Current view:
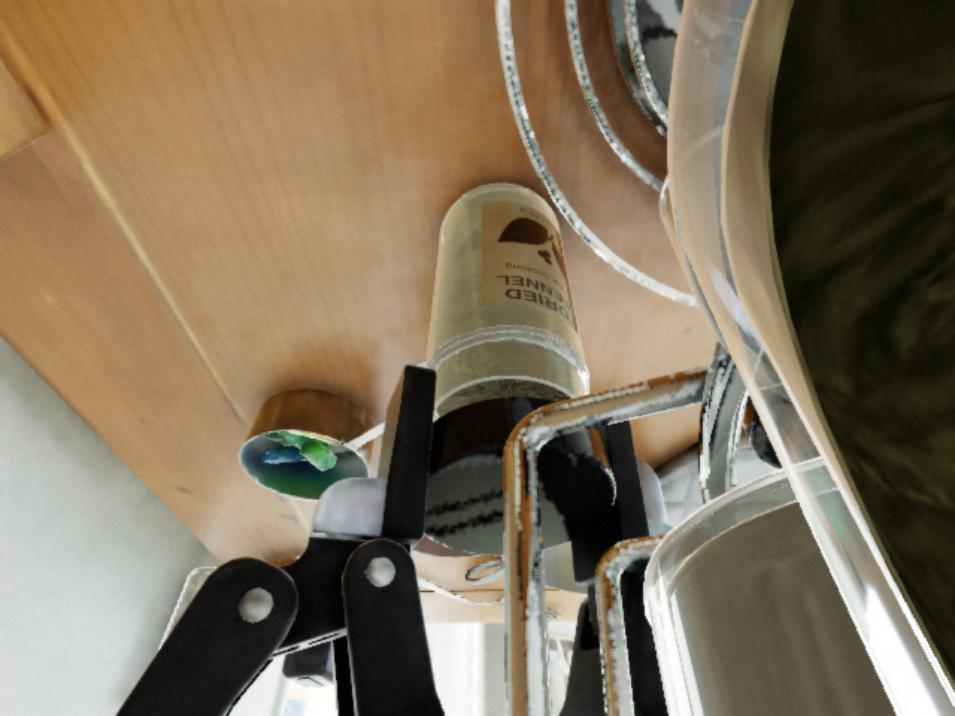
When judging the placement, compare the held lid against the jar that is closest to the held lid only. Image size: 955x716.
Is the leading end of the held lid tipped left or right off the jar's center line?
left

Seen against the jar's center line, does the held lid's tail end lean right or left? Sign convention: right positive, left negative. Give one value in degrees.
+4

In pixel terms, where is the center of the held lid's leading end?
[507, 460]

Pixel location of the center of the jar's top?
[507, 431]

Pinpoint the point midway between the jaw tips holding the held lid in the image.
[506, 401]

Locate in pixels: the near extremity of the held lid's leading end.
[504, 396]

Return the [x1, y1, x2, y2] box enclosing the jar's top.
[424, 374, 590, 476]

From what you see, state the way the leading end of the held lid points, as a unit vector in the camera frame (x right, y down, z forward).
[-0.05, -0.69, 0.73]

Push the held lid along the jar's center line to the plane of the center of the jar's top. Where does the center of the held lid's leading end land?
[506, 432]
